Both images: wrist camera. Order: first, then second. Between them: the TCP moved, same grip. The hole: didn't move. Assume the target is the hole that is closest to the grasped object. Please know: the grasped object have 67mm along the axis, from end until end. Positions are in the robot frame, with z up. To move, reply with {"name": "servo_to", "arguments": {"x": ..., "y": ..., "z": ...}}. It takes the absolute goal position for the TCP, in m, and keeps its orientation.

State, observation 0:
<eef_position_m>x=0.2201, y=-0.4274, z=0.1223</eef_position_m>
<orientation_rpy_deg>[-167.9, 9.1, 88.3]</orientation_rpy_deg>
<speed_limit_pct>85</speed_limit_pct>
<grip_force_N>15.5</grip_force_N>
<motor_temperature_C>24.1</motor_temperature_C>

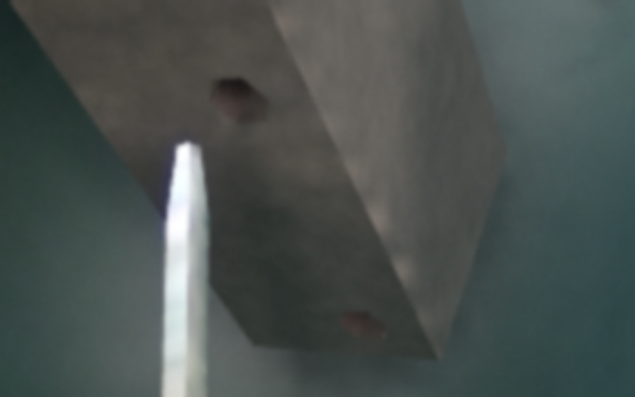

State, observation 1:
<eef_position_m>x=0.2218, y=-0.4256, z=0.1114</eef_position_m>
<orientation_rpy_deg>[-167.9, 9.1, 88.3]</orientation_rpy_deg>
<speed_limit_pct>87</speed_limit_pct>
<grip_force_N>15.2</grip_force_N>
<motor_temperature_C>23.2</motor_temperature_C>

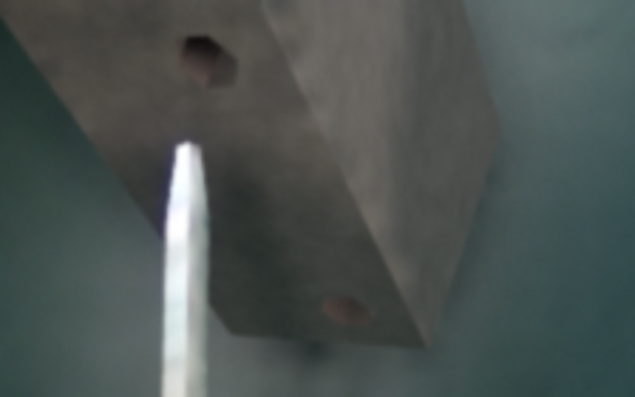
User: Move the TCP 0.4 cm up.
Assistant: {"name": "servo_to", "arguments": {"x": 0.2218, "y": -0.4256, "z": 0.1154}}
